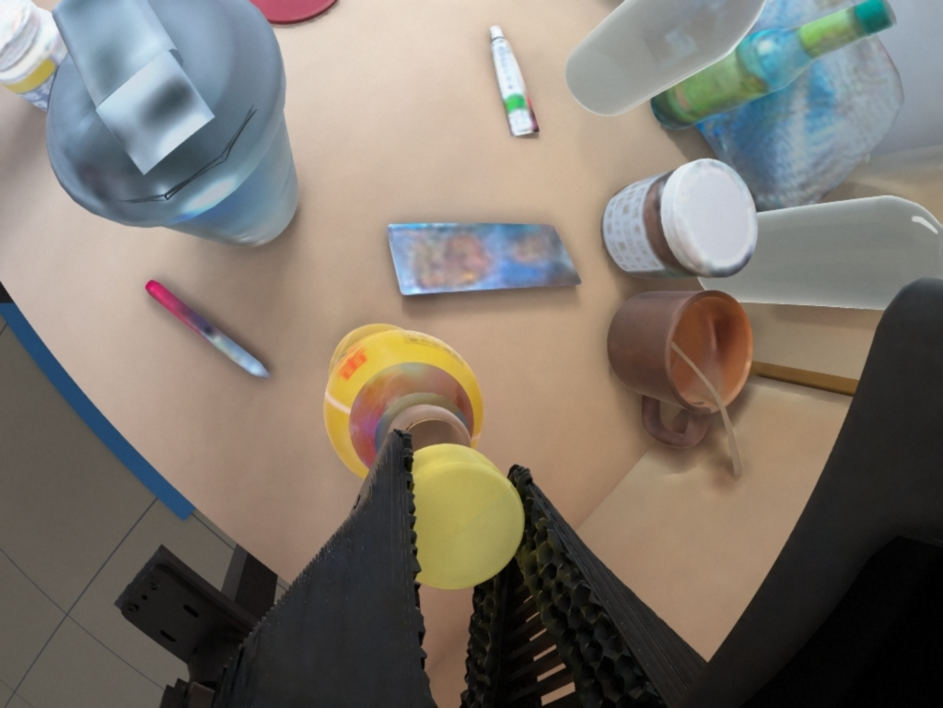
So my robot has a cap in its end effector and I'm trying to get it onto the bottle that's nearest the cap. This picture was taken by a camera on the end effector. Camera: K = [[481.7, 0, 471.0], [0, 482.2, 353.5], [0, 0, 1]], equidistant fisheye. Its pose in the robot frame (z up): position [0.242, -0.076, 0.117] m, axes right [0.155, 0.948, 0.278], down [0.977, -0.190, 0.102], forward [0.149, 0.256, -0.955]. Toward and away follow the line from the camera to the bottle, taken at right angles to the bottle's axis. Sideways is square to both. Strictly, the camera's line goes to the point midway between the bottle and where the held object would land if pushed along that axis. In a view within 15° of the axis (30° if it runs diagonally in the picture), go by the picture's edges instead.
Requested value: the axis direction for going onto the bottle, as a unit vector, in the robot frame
[0.00, 0.00, -1.00]
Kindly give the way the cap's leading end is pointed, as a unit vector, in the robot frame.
[0.09, 0.03, -1.00]
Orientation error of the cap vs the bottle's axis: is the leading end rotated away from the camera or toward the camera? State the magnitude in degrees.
5° away
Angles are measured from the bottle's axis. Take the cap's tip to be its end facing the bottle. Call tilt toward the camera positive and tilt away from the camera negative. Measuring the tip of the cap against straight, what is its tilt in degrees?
-5°
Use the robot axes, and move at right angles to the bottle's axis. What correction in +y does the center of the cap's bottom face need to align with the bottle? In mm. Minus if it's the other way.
4.5
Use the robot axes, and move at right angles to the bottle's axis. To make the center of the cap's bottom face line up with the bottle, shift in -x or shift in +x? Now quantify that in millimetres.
0.9 mm -x
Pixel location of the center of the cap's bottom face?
(444, 504)
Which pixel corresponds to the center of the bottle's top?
(432, 454)
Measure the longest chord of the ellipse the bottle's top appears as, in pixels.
80
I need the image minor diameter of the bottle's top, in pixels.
74
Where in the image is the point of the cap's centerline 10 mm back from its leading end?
(452, 519)
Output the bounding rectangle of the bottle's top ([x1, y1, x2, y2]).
[392, 415, 471, 491]
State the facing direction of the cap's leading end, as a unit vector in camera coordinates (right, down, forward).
[-0.24, -0.02, 0.97]
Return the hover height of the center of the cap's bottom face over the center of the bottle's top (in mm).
34.9
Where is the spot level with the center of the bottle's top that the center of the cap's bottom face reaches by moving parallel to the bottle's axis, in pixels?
(418, 460)
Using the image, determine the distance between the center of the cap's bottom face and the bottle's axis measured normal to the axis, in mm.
4.6
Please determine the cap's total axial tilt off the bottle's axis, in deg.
5
